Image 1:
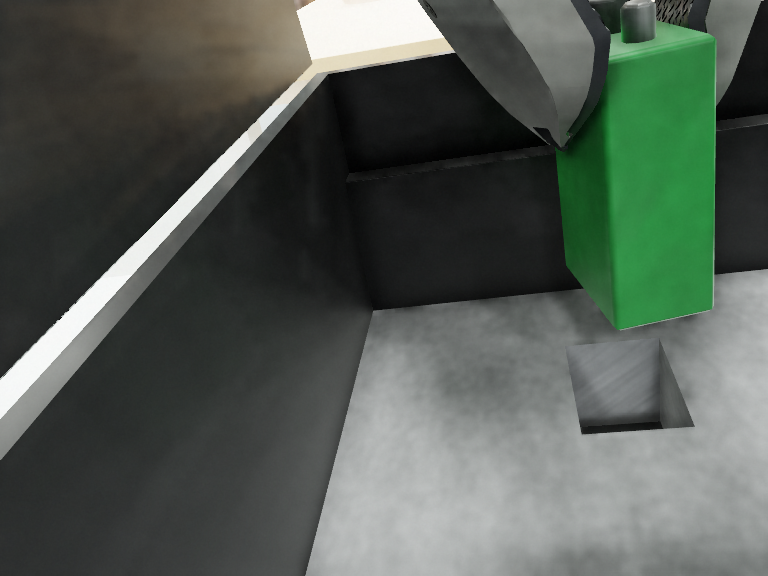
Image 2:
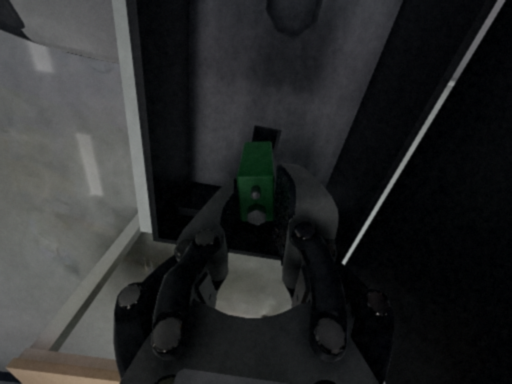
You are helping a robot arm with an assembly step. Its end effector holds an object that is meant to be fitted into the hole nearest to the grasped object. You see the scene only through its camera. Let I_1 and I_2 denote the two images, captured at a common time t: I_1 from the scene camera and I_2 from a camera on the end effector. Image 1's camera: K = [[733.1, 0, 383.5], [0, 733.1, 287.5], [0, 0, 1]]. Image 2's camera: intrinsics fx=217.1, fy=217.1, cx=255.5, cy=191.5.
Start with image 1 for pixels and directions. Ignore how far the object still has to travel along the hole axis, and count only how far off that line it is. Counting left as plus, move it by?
3 mm
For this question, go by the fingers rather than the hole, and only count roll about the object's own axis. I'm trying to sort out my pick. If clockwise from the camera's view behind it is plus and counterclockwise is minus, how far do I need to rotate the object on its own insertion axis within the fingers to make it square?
2°
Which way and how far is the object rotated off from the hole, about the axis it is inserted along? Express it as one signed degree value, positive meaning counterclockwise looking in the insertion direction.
+12°
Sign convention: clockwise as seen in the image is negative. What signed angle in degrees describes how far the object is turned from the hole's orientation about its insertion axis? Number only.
12
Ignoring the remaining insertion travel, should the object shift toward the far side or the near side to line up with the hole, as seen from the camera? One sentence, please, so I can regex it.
It should shift toward the near side.
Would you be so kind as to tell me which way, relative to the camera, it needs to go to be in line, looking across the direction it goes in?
Toward the camera
